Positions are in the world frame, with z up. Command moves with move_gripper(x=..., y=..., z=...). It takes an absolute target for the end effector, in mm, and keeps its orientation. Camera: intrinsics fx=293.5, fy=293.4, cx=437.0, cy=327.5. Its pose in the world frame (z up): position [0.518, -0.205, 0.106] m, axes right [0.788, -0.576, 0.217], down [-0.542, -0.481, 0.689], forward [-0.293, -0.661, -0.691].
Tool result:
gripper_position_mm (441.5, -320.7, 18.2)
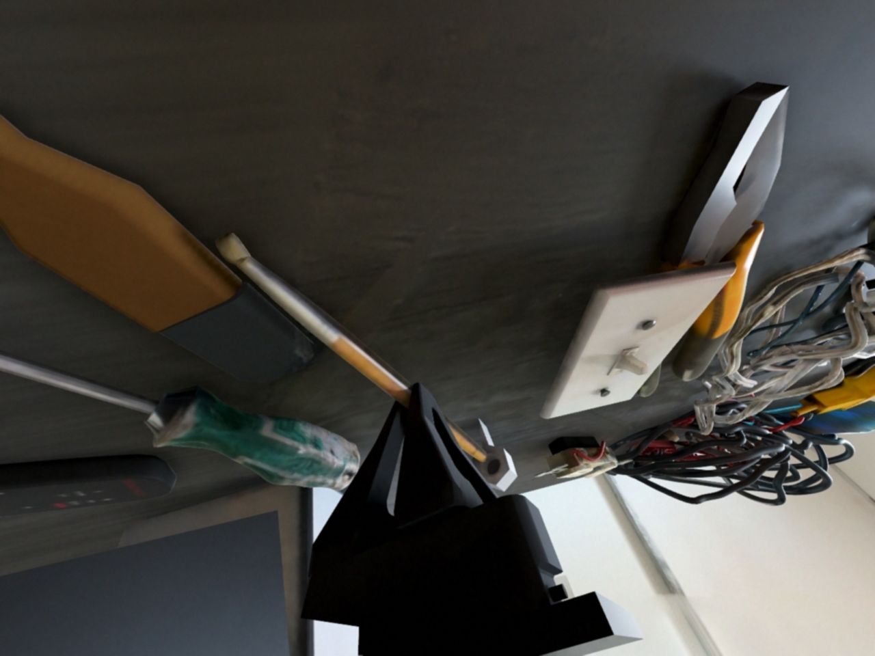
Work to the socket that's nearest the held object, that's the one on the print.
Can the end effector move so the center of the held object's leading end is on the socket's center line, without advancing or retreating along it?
move_gripper(x=444.3, y=-321.2, z=23.4)
